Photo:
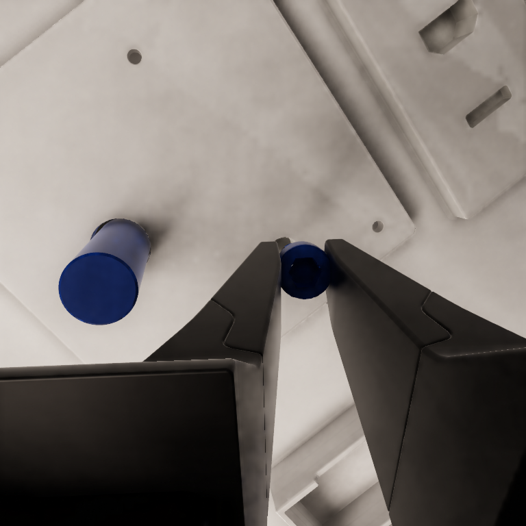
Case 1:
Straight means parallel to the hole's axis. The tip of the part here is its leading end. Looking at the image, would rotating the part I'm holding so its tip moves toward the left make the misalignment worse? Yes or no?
No
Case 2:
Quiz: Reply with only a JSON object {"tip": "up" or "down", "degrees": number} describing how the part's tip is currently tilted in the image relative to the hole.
{"tip": "down", "degrees": 6}
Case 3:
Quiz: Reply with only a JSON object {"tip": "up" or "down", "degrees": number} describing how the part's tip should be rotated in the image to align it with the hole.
{"tip": "up", "degrees": 6}
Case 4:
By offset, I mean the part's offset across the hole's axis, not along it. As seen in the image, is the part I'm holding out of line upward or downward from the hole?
upward
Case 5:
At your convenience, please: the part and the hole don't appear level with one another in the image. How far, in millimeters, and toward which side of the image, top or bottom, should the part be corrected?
Toward the bottom, 1.6 mm
